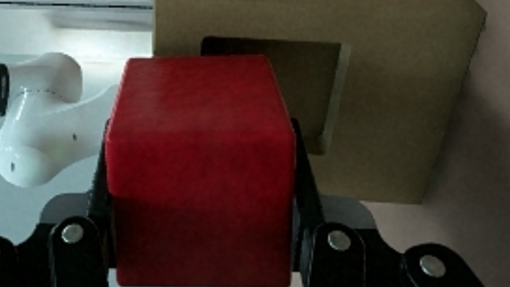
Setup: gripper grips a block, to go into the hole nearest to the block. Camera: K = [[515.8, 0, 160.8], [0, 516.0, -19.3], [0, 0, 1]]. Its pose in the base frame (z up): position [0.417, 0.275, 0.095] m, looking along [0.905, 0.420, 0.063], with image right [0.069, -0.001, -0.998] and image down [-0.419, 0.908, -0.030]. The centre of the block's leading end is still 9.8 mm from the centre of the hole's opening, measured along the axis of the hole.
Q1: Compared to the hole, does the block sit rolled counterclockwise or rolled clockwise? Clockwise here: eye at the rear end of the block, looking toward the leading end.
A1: counterclockwise
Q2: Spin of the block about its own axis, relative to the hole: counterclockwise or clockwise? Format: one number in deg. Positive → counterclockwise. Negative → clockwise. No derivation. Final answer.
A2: 4
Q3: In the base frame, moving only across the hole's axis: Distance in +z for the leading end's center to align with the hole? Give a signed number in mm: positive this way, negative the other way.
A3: -25.4
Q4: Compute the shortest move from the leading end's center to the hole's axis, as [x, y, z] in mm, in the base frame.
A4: [-0.1, -1.7, -25.4]
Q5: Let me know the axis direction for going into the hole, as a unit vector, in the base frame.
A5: [1.00, -0.03, 0.00]
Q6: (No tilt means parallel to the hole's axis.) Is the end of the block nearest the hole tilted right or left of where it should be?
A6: left
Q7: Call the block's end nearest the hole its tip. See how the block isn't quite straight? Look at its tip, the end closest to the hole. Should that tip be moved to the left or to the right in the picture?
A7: Right
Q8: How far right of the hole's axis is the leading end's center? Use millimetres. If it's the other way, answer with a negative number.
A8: -25.4
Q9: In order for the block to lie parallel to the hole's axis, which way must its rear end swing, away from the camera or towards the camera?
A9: away
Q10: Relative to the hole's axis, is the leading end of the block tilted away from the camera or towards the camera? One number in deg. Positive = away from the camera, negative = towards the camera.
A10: 11
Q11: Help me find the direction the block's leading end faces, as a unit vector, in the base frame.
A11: [0.99, 0.16, 0.01]
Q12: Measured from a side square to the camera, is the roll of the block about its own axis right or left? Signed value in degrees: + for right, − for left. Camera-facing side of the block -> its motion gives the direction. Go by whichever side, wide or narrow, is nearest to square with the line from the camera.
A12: 0
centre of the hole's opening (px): [268, 99]
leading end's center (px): [198, 117]
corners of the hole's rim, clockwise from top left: [201, 35], [352, 43], [327, 155], [194, 147]
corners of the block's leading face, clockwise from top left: [126, 55], [268, 53], [266, 176], [134, 176]
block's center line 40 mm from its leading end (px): [200, 193]
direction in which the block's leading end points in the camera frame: [0.05, -0.27, 0.96]
